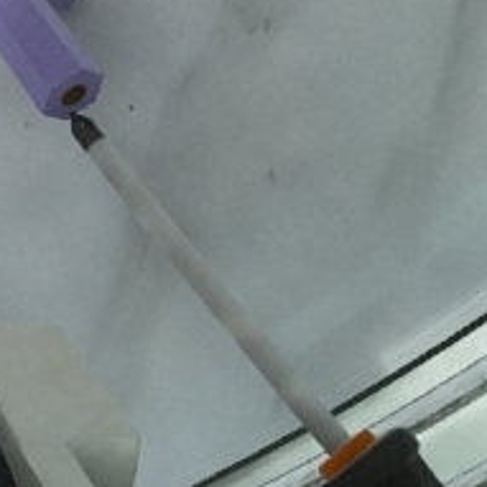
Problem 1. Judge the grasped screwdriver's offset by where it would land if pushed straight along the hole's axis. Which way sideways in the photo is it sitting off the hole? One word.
left

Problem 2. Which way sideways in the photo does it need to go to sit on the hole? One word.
right

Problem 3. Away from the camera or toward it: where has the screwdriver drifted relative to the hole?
Away from it

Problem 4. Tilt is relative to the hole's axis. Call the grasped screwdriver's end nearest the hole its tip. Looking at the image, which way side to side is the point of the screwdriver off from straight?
Left
